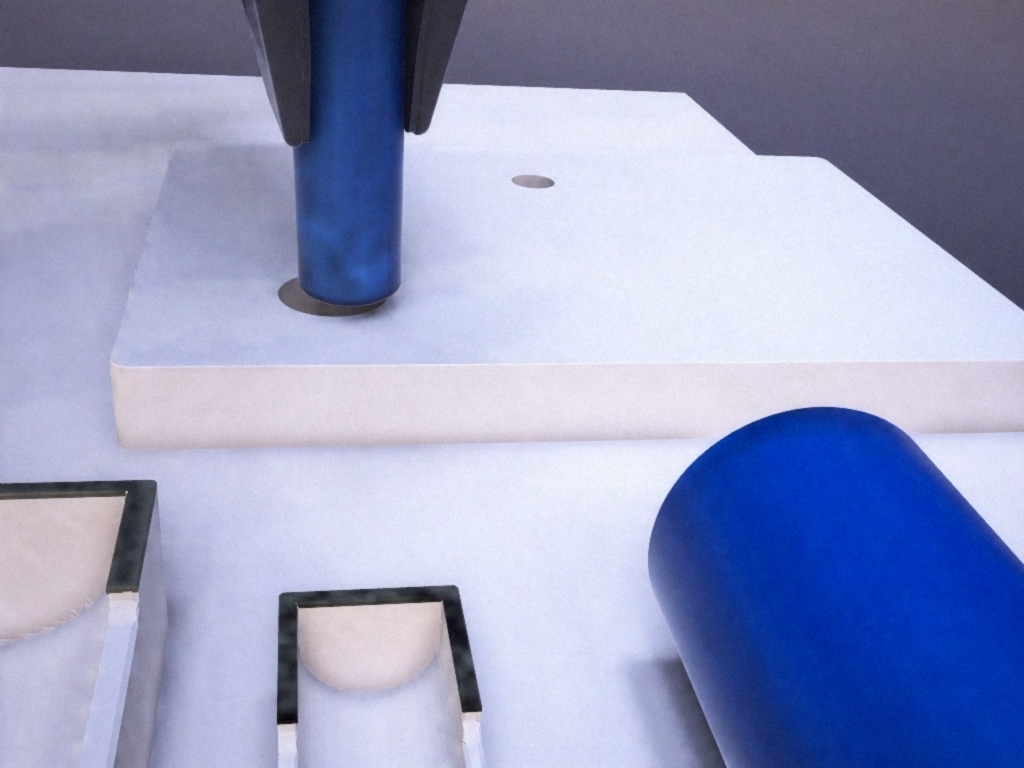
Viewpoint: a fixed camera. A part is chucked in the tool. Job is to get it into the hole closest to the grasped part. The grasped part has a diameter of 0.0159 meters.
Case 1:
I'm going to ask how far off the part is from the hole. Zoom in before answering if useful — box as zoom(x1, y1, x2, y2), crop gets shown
zoom(130, 0, 630, 500)
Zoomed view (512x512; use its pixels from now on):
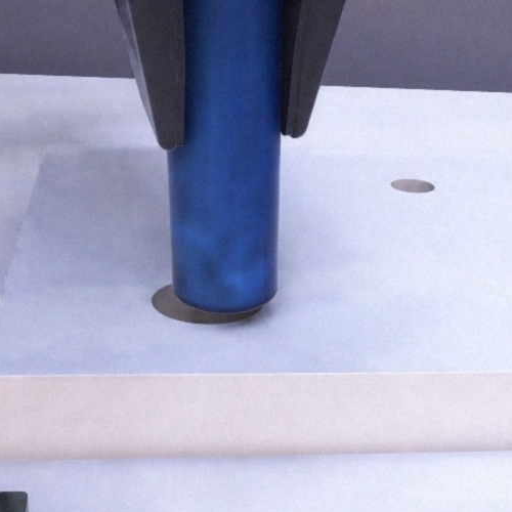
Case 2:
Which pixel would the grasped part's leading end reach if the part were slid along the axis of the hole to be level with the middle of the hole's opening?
(225, 310)
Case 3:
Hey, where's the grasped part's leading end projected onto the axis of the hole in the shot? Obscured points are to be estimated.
(207, 277)
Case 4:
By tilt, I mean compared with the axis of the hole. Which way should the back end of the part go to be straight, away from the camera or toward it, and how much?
Away from the camera, 8 degrees.
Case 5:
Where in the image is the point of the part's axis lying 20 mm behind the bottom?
(224, 167)
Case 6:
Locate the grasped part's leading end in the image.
(225, 288)
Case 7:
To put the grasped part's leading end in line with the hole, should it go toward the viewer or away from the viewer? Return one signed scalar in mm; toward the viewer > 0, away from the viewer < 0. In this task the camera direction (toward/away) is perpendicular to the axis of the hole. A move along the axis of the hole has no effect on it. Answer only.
-3.9
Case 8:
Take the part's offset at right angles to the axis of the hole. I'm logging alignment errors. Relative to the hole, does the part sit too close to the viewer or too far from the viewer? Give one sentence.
It sits too close to the viewer.
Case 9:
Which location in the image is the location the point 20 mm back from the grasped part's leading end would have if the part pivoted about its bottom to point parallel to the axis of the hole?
(227, 160)
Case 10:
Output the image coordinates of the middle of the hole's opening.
(207, 300)
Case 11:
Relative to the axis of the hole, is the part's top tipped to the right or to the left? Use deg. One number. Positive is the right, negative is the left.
-1
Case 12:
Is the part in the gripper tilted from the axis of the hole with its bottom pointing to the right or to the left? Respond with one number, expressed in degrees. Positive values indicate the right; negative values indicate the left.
1
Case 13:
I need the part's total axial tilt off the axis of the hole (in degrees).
8
